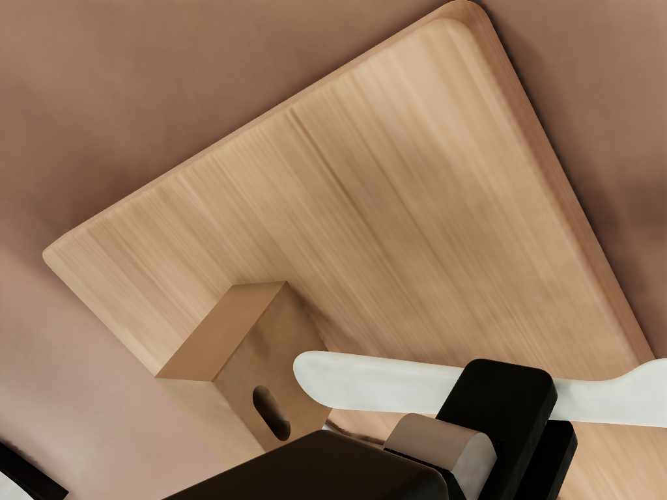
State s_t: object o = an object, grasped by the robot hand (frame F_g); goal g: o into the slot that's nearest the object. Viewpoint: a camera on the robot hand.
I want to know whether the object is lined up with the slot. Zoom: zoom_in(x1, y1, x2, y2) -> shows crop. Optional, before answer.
zoom_in(150, 200, 450, 500)
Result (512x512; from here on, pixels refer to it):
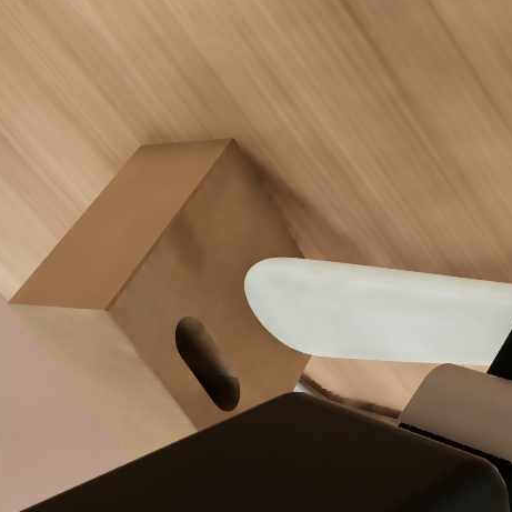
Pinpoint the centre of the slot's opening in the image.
[208, 364]
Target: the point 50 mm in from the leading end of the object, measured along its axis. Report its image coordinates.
[488, 324]
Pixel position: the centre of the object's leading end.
[255, 304]
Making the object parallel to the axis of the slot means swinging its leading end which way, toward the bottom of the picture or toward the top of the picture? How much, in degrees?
Down, 1°
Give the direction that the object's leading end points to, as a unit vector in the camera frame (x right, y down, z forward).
[-0.79, 0.08, 0.60]
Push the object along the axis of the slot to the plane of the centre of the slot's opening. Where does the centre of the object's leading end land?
[213, 301]
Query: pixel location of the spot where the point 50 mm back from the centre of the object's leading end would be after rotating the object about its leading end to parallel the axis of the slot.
[491, 317]
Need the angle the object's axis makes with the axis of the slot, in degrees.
2°
